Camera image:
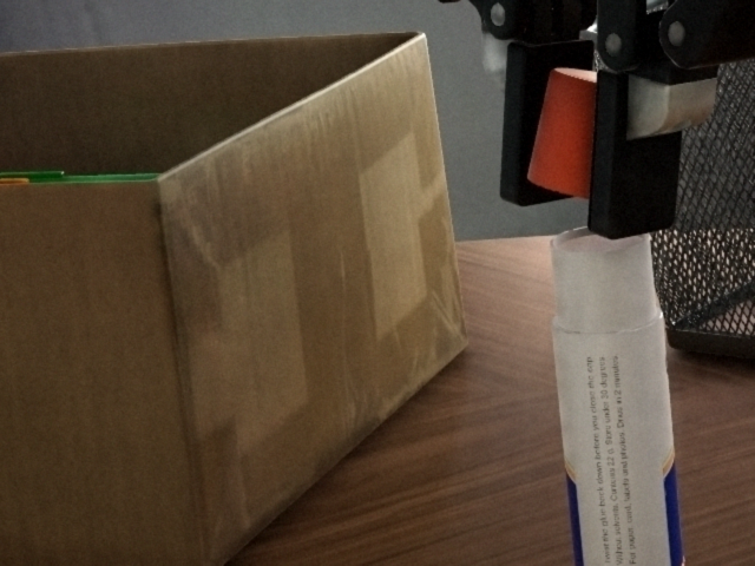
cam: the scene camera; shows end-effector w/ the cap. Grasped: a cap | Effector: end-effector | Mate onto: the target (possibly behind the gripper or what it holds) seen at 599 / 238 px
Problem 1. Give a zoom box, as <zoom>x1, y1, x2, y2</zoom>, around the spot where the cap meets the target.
<zoom>450, 90, 650, 290</zoom>
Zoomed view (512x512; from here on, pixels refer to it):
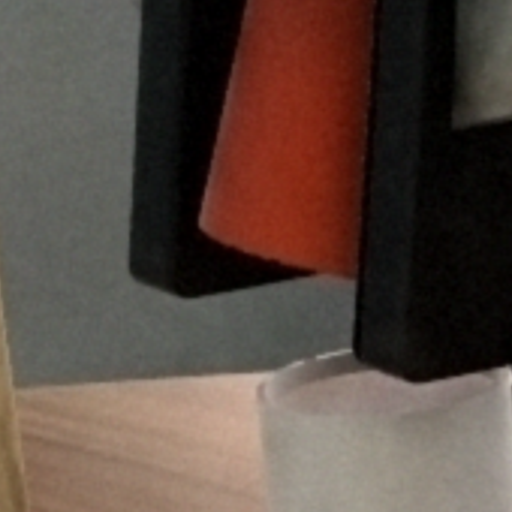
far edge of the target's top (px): [380, 345]
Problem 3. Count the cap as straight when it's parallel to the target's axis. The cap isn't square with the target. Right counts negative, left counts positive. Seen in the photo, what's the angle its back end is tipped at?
-17.2°
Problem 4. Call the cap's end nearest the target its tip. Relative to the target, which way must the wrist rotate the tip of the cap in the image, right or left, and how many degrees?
Right, 17.2 degrees
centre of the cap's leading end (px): [343, 256]
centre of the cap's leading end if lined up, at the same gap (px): [372, 257]
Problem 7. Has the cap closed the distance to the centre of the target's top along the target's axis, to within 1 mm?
no
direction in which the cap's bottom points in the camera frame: [-0.19, 0.96, 0.20]
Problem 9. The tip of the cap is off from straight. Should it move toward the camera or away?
away
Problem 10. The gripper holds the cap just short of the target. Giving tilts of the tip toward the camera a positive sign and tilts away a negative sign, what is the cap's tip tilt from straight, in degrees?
+5.8°
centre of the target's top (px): [383, 379]
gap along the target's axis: 11 mm
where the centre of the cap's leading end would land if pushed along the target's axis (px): [354, 378]
